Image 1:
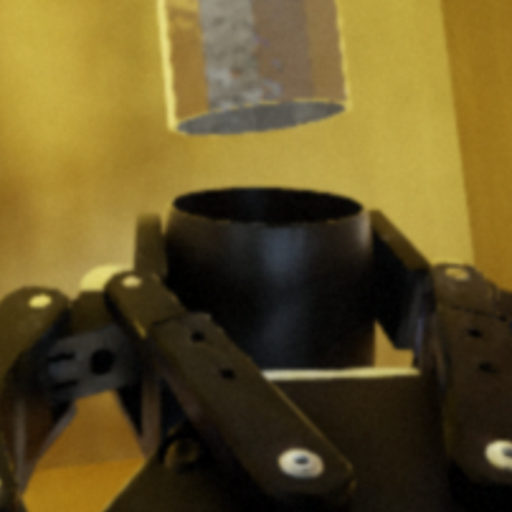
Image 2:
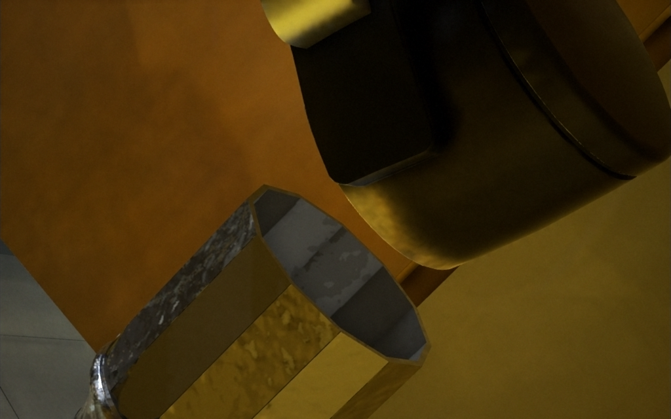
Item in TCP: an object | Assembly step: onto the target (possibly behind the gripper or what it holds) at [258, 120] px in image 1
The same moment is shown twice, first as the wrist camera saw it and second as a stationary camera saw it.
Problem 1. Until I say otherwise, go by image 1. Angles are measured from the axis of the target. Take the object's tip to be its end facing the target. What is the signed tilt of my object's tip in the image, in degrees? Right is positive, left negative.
7°

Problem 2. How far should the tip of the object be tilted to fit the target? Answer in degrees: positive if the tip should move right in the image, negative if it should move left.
-7°

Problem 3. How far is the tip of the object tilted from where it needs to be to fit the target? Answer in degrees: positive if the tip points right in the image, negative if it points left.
+7°

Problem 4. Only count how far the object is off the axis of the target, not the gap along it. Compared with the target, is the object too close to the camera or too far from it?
Too close

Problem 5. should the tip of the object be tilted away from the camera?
yes

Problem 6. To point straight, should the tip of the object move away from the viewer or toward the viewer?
away

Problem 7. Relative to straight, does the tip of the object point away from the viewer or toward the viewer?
toward
